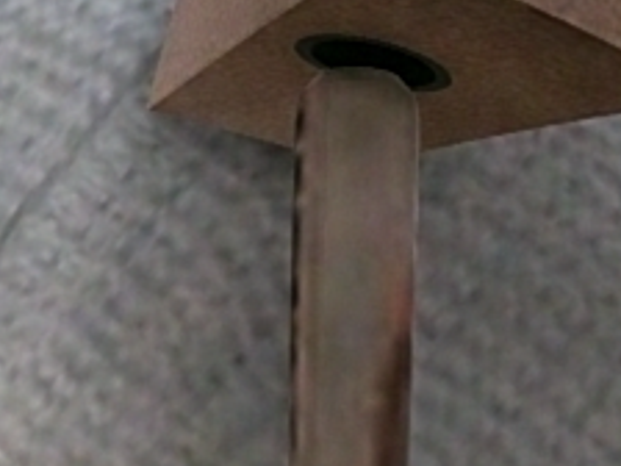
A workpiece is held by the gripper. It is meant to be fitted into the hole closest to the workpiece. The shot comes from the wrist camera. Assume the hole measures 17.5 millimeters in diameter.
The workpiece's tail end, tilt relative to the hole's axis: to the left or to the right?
right

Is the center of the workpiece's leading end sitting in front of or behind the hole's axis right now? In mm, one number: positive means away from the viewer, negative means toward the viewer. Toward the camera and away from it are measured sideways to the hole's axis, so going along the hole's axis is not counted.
1
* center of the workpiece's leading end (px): [357, 79]
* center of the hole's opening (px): [373, 64]
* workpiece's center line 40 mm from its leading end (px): [351, 361]
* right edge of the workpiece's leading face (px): [408, 81]
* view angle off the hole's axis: 73°
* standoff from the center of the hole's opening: 2 mm
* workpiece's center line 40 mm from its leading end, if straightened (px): [290, 354]
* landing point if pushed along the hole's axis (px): [362, 63]
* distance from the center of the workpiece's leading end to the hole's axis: 2 mm
